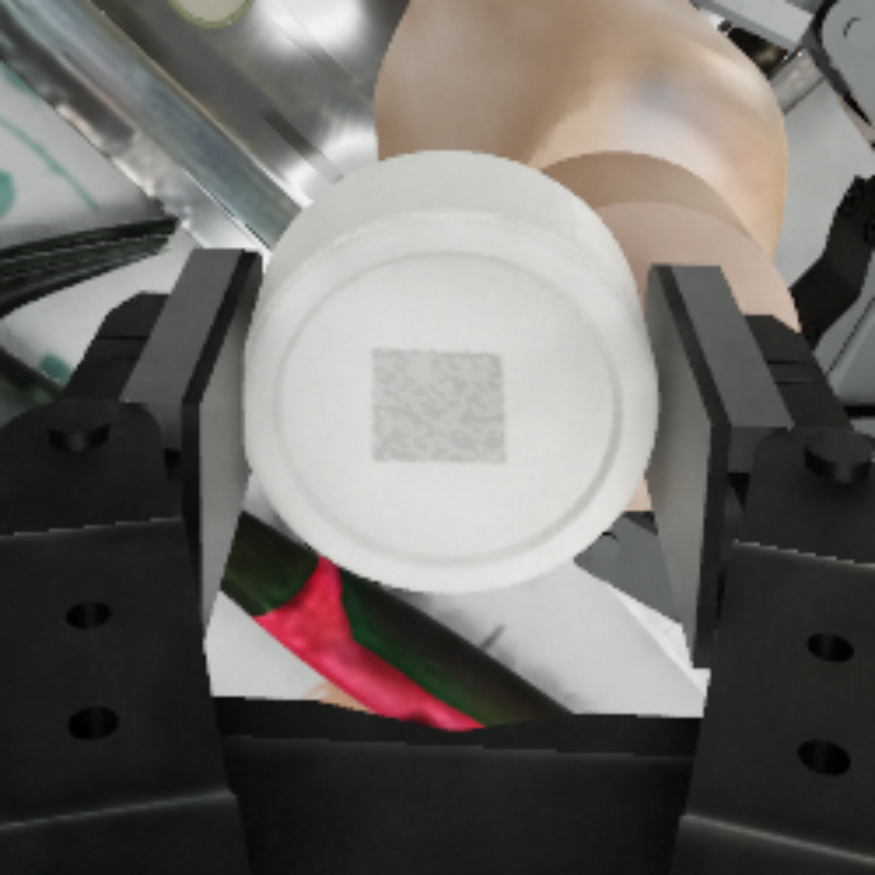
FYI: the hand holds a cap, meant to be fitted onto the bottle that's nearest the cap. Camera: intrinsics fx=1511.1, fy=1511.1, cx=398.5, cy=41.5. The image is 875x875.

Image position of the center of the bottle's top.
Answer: (635, 361)
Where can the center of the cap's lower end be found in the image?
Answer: (447, 332)
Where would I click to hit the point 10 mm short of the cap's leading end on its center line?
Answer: (446, 375)
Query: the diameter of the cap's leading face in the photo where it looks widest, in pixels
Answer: 385
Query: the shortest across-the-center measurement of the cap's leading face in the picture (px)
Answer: 352
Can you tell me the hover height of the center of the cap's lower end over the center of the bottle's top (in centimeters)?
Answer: 0.29
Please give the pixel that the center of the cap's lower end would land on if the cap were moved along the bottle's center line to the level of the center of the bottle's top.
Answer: (445, 320)
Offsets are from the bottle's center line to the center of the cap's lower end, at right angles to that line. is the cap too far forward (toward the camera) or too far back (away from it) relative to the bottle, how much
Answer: too far forward, 10.8 mm
